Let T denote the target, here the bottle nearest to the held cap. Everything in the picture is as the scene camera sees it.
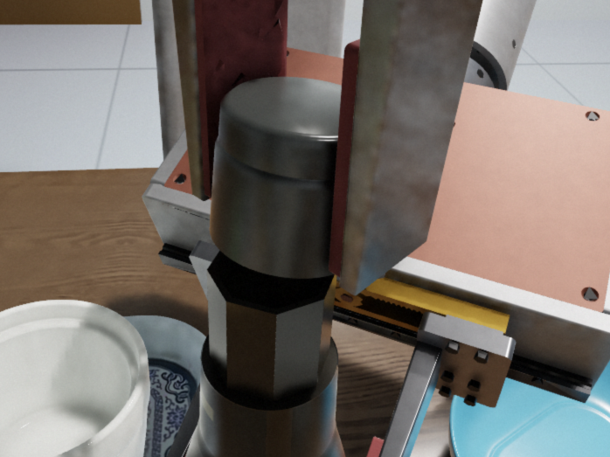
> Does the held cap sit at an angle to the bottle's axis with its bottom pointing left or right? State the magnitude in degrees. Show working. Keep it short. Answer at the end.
Bottom at x=289, y=231
20 mm back along its center line: x=301, y=138
If it were straight, that would be at x=293, y=142
The difference has a component of 8.0 px right
At about 5.5 px/mm, that's 8.0 / 5.5 = 1.5 mm
Its back end leans asin(1.5 / 20) = 4° that way, so its bottom points left
=> Left, 4 degrees

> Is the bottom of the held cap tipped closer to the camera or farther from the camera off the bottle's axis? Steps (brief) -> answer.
Bottom at x=289, y=231
20 mm back along its center line: x=301, y=138
If it were straight, that would be at x=293, y=142
The difference has a component of 4.9 px farther from the camera
At about 2.7 px/mm, that's 4.9 / 2.7 = 1.8 mm
Its back end leans asin(1.8 / 20) = 5° that way, so its bottom points closer to the camera
=> Closer

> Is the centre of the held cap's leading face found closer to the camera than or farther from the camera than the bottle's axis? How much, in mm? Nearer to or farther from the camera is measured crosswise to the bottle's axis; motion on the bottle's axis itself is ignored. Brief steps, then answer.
Bottom at x=289, y=231, bottle at x=272, y=268
Gap along the axis ≈ 7.0 mm
Pushed straight on, it lands at x=287, y=258
Its miss has a component of 10.1 px farther from the camera
Scale that way ≈ 3.22 px/mm
Offset = 10.1 / 3.22 = 3.1 mm
=> Farther, 3.1 mm
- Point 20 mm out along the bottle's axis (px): x=275, y=183
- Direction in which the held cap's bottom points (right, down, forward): [-0.11, 0.88, 0.46]
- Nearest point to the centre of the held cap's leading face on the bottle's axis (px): x=273, y=240
